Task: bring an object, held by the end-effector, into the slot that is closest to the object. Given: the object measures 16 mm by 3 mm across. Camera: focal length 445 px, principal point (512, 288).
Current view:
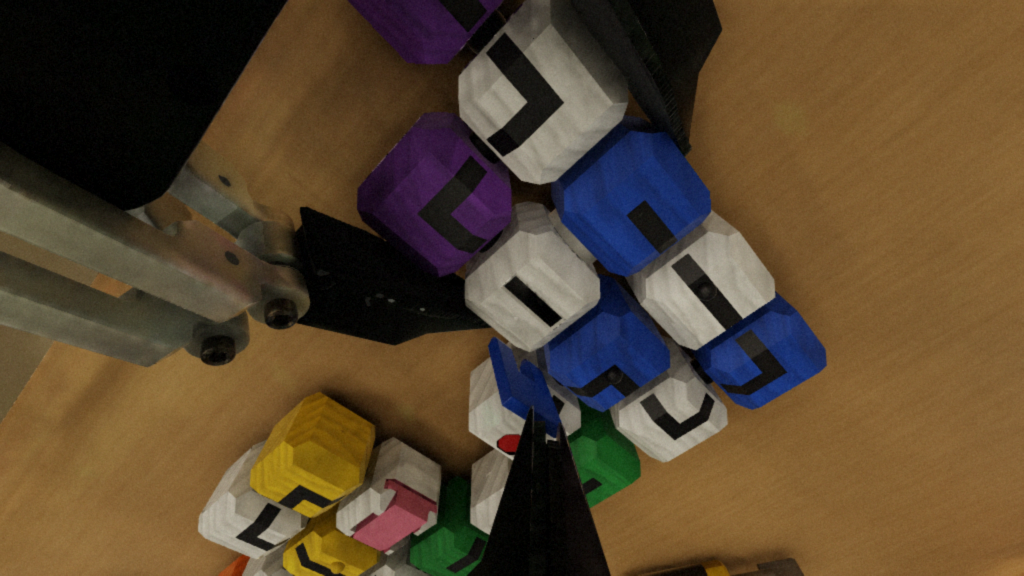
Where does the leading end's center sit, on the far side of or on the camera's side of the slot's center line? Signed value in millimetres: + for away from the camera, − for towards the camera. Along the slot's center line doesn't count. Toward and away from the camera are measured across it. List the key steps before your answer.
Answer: Leading end at (513, 352), slot at (533, 303)
Gap along the axis ≈ 5.4 mm
Pushed straight in, it lands at (512, 339)
Its miss has a component of 32.5 px away from the camera
Scale that way ≈ 3.35 px/mm
Offset = 32.5 / 3.35 = 9.7 mm
Answer: 9.7

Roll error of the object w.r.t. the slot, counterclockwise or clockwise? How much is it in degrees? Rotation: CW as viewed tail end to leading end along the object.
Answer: Counterclockwise, 1°

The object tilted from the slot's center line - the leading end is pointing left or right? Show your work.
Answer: Leading end at (513, 352)
20 mm back along its center line: (531, 410)
If it were straight, that would be at (518, 413)
The difference has a component of 13.7 px right
At about 4.92 px/mm, that's 13.7 / 4.92 = 2.8 mm
Its tail end leans asin(2.8 / 20) = 8° that way, so its leading end points left
Answer: Left

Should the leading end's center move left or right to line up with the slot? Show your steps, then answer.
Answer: Leading end at (513, 352), slot at (533, 303)
Gap along the axis ≈ 5.4 mm
Pushed straight in, it lands at (512, 339)
Its miss has a component of 26.0 px left
Scale that way ≈ 4.05 px/mm
Offset = 26.0 / 4.05 = 6.4 mm
Answer: Right
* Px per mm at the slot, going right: 4.1
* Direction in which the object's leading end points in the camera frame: [-0.19, -0.47, 0.86]
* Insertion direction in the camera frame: [-0.05, -0.50, 0.87]
